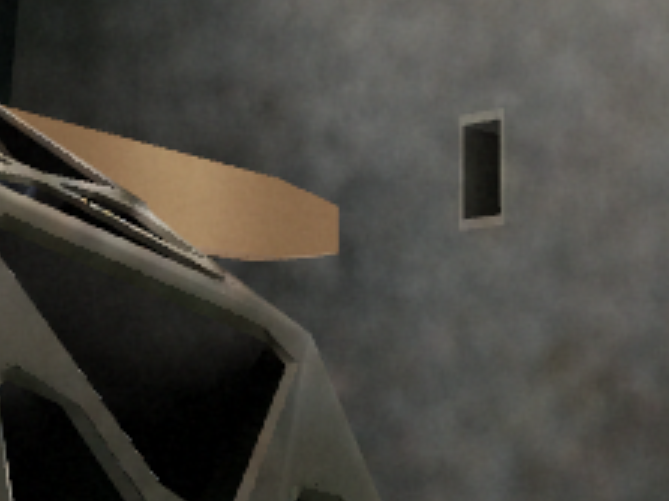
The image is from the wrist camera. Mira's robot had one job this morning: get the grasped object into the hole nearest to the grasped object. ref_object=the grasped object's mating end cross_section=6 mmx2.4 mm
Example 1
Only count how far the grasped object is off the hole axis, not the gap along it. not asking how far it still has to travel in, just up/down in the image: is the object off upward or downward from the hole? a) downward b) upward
a
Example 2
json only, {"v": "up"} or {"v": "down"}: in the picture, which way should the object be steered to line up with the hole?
{"v": "up"}
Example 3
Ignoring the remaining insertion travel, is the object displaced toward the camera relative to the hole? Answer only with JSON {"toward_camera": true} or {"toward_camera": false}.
{"toward_camera": true}
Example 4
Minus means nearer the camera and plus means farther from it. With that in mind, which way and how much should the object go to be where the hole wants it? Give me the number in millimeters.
+1.2 mm
